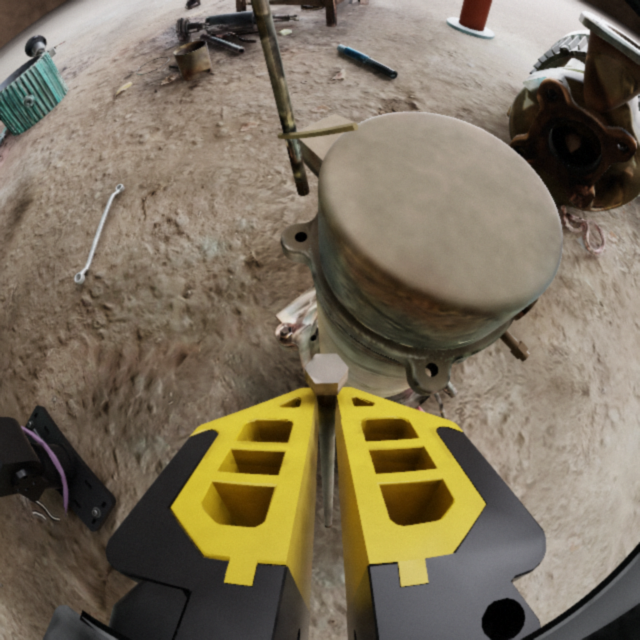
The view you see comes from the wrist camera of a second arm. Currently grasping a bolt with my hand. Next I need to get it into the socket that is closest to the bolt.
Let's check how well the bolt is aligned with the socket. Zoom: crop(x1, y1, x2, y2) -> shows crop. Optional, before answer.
crop(210, 90, 380, 260)
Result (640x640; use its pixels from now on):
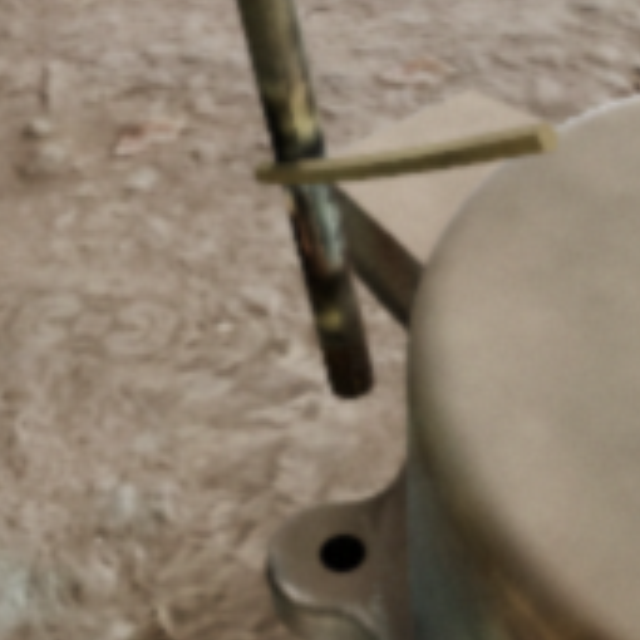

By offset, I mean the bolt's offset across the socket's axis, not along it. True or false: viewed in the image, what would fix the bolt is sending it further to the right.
False

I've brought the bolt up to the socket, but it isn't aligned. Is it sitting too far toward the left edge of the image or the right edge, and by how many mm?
The right edge, 3.5 mm

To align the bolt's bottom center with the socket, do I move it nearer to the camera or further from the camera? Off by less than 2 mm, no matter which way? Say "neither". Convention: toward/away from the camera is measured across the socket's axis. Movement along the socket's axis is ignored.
Nearer

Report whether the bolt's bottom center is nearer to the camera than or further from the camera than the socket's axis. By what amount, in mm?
6.1 mm further

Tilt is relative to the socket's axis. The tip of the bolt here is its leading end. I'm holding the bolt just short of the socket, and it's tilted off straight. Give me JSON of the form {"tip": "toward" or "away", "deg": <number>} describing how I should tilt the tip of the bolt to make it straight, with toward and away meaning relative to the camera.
{"tip": "away", "deg": 11}

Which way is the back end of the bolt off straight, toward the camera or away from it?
Away from the camera, by 11°.

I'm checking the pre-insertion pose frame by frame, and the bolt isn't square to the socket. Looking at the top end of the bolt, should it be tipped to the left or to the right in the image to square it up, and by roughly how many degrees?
To the right, about 5°

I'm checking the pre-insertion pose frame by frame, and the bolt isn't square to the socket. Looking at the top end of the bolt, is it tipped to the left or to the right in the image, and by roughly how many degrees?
To the left, about 5°

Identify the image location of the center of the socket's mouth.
(342, 553)

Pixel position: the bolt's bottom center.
(353, 387)

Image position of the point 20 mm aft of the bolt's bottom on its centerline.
(320, 239)

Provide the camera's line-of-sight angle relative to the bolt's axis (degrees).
53

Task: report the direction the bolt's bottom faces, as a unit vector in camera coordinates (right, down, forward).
[0.13, 0.50, 0.86]

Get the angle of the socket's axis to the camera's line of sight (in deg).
34

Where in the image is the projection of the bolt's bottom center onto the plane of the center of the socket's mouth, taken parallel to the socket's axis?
(365, 512)
